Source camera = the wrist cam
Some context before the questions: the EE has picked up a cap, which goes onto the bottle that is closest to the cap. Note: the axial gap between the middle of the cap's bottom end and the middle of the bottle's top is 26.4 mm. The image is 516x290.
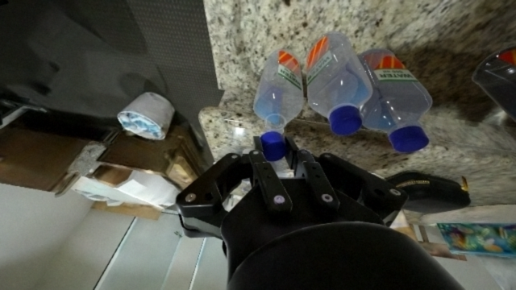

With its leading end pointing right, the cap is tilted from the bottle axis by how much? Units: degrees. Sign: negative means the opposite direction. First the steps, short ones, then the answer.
Leading end at (271,142)
10 mm back along its center line: (272,147)
If it were straight, that would be at (270,149)
The difference has a component of 1.7 px right
At about 0.9 px/mm, that's 1.7 / 0.9 = 1.9 mm
Its tail end leans asin(1.9 / 10) = 11° that way, so its leading end points left
Answer: -11

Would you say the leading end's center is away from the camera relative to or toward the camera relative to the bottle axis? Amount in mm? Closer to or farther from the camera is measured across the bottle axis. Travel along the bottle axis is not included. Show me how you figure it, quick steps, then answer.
Leading end at (271,142), bottle at (274,130)
Gap along the axis ≈ 26.4 mm
Pushed straight on, it lands at (273,125)
Its miss has a component of 4.7 px toward the camera
Scale that way ≈ 0.52 px/mm
Offset = 4.7 / 0.52 = 9.0 mm
Answer: toward, 9.0 mm

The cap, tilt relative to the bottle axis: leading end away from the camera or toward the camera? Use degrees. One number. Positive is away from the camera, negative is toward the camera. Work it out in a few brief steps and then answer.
If it were straight, the cap would be seen about 54° from end-on
It's seen about 38° from end-on
Its tail end leans 54 - 38 = 16° toward the camera, so its leading end points away from the camera
Answer: 16
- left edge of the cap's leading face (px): (258,142)
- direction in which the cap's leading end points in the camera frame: [-0.06, -0.62, 0.78]
